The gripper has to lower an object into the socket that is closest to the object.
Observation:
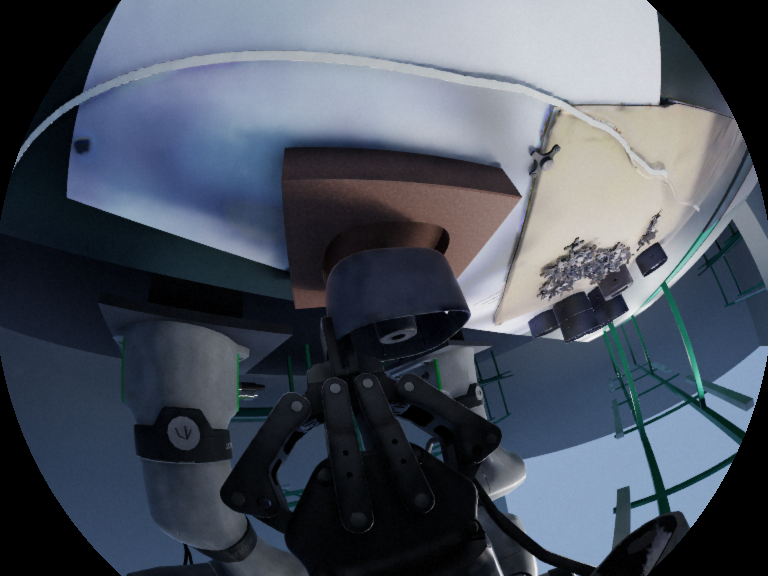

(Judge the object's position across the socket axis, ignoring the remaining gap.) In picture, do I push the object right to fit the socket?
Yes
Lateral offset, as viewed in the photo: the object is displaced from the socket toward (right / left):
Left
